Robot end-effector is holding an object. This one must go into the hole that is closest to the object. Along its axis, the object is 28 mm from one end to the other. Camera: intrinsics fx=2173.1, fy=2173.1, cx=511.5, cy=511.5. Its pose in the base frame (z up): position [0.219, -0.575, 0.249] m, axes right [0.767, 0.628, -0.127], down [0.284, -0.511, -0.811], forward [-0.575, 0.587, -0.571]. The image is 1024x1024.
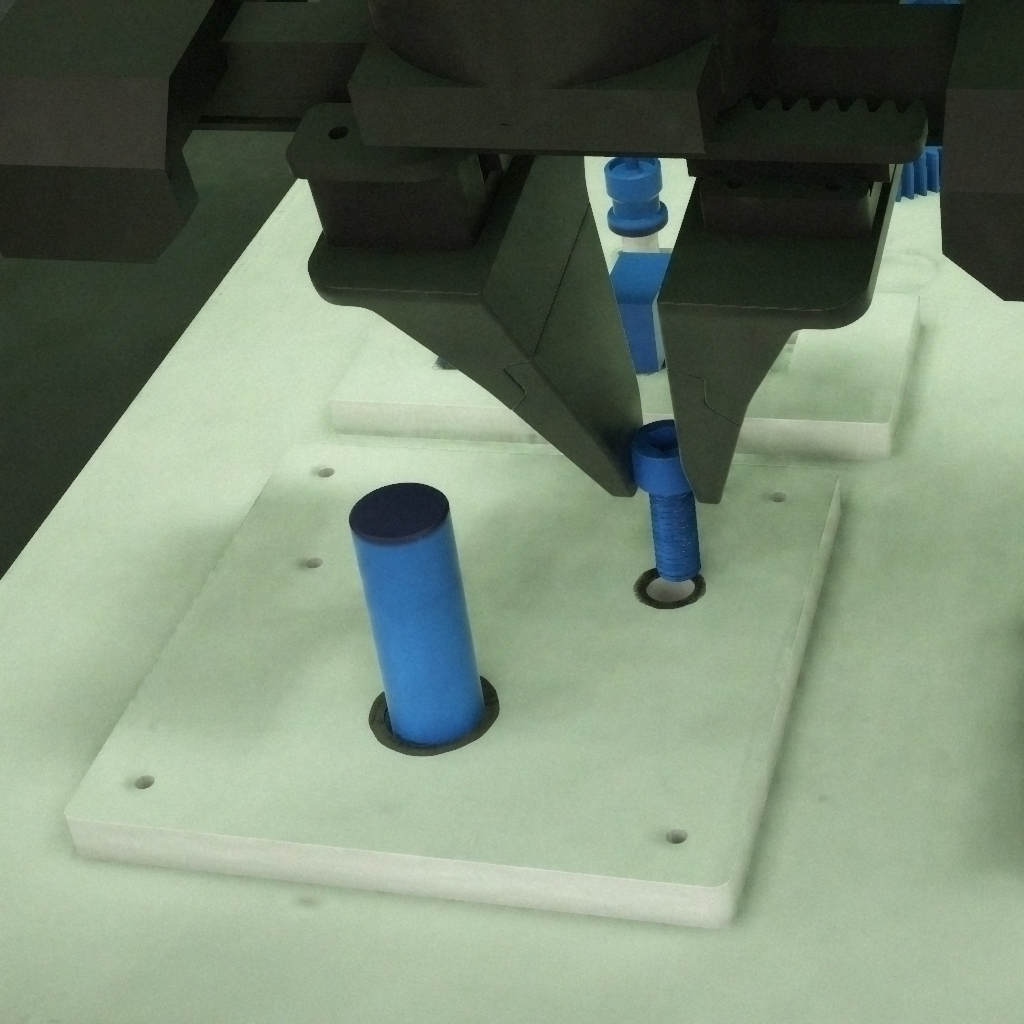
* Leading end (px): (678, 568)
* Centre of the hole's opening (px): (670, 586)
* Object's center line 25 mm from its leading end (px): (667, 451)
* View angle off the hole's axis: 53 degrees
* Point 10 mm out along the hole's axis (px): (665, 541)
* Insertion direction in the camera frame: [0.13, 0.81, 0.57]
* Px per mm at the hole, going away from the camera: 3.4
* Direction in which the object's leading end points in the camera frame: [0.12, 0.81, 0.57]
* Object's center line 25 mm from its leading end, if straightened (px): (666, 451)
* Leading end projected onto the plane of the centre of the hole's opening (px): (679, 573)

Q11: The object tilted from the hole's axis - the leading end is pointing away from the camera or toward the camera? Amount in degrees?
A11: 0 degrees

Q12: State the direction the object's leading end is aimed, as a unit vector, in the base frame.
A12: [-0.01, 0.00, -1.00]

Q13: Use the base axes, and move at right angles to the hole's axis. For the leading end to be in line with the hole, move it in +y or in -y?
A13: -y

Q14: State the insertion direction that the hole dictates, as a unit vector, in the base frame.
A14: [0.00, 0.00, -1.00]

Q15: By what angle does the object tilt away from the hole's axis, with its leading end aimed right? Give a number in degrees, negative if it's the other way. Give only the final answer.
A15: 0

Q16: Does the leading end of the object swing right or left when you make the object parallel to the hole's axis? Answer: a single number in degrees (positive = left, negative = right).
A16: 0

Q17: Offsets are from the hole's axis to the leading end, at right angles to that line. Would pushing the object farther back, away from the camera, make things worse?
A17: Yes

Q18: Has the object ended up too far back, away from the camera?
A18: Yes
